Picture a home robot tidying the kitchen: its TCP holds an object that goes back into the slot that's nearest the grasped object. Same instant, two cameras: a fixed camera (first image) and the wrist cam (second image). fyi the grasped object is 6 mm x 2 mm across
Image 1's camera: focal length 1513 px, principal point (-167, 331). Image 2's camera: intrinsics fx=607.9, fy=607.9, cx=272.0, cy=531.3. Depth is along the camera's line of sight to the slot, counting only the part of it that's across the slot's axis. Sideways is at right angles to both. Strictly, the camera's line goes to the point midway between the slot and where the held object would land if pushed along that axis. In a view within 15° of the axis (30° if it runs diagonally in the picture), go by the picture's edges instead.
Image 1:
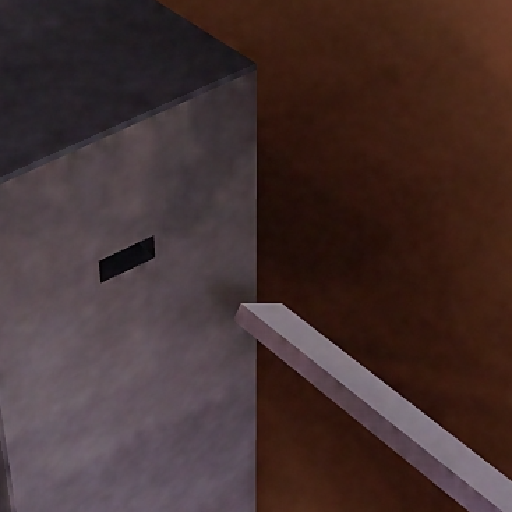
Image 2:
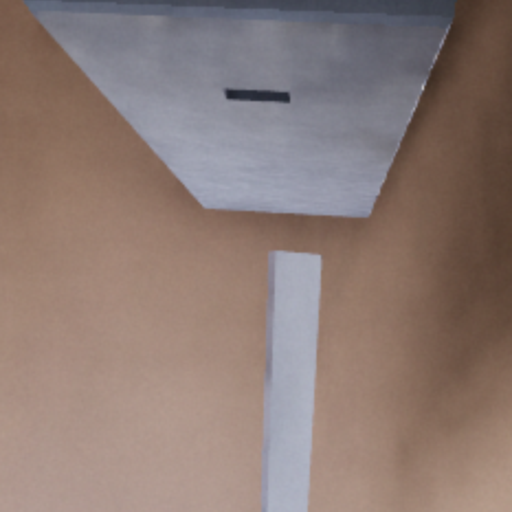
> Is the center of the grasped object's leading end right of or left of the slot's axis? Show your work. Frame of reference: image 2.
Leading end at (295, 253), slot at (257, 95)
Gap along the axis ≈ 15.6 mm
Pushed straight in, it lands at (306, 97)
Its miss has a component of 48.9 px right
Scale that way ≈ 9.17 px/mm
Offset = 48.9 / 9.17 = 5.3 mm
Final answer: right
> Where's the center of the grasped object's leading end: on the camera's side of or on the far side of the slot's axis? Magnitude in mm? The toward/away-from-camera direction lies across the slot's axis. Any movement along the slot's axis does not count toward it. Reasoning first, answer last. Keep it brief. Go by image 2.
Image 2: leading end at (295, 253), slot at (257, 95)
Image 1: leading end at (257, 311), slot at (127, 259)
Let g be the gap along the axis, d the offset away from image 2's camera, and s the offset to the right in image 2
s ≈ 5.3 mm
In image 2 it looks 14.6 mm out along the axis: 0.95 g + 0.3 d - 0.01 s = 14.6
In image 1 it looks -4.6 mm across the axis (down is positive): 0.61 d - 0.79 s = -4.6
Solving: g = 15.6 mm, d = -0.7 mm
Final answer: camera's side, 0.7 mm
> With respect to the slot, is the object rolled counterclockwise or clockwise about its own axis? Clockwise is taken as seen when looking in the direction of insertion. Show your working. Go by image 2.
Across its leading end, its midline runs from (272, 251) to (317, 255)
Matched to the slot, that would run from (269, 252) to (321, 254)
So it's rolled about 29° clockwise
Final answer: clockwise
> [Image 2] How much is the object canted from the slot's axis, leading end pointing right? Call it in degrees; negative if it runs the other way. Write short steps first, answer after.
Leading end at (295, 253)
30 mm back along its center line: (284, 500)
If it were straight, that would be at (278, 501)
The difference has a component of 6.3 px right
At about 7.55 px/mm, that's 6.3 / 7.55 = 0.8 mm
Its back end leans asin(0.8 / 30) = 2° that way, so its leading end points left
Final answer: -2
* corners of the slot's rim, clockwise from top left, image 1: (98, 261), (154, 235), (155, 257), (100, 283)
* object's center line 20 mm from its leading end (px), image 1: (397, 422)
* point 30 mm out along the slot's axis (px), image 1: (307, 414)
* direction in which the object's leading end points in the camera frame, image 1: [-0.46, -0.53, 0.71]
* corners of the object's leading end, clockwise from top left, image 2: (268, 252), (275, 250), (321, 254), (313, 256)
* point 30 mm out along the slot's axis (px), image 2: (243, 377)
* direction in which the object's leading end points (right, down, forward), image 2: [0.04, -0.95, -0.32]
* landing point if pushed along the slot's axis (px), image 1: (168, 238)
